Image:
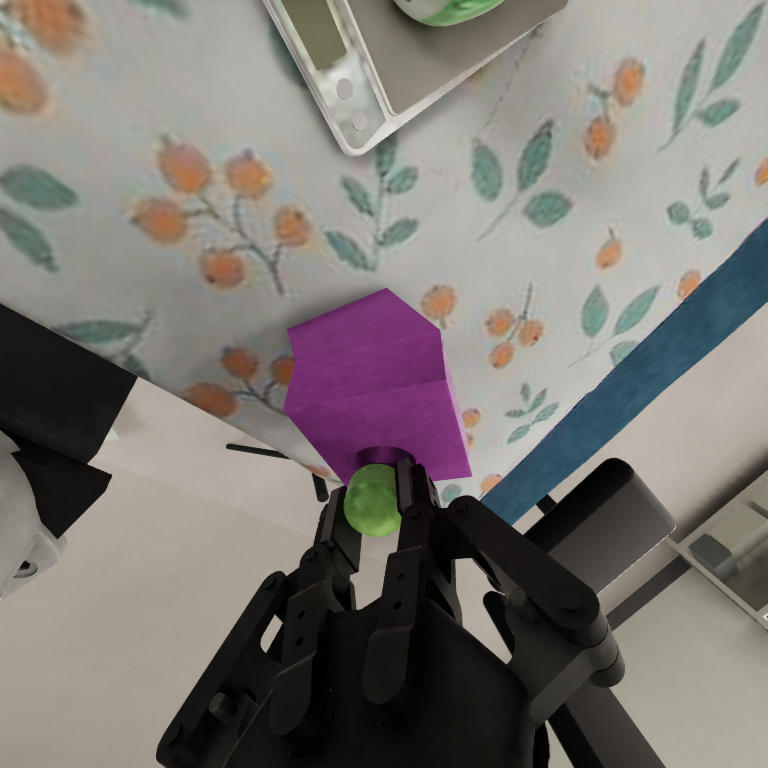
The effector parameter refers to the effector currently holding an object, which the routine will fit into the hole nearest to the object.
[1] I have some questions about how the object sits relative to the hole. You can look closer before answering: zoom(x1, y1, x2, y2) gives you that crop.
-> zoom(310, 400, 450, 540)
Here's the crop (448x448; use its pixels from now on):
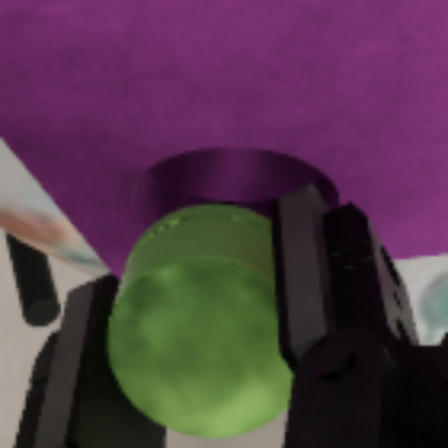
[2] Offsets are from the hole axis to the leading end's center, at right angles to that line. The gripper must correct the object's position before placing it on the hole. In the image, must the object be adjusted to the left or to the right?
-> To the right
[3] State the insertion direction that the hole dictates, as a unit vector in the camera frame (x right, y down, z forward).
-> [0.02, -0.74, 0.67]
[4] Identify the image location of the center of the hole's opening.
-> (235, 203)
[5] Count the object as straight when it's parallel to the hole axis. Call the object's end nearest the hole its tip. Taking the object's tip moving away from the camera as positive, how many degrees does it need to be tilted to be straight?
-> -34°
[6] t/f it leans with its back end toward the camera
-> true
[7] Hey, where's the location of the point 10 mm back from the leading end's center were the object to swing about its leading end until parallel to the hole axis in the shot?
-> (215, 353)
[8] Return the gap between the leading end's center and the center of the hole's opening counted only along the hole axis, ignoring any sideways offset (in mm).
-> 13.3 mm
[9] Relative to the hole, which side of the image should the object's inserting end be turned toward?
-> Left
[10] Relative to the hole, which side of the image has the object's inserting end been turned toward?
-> Right
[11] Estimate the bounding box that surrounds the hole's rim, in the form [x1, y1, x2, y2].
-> [131, 146, 340, 253]
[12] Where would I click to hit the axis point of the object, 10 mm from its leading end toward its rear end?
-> (212, 326)
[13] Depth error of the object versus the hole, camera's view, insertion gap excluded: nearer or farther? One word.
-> farther
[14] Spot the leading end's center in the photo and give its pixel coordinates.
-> (218, 291)
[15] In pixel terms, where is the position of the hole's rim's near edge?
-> (237, 146)
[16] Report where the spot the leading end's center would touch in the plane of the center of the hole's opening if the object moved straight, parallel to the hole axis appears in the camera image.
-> (221, 216)
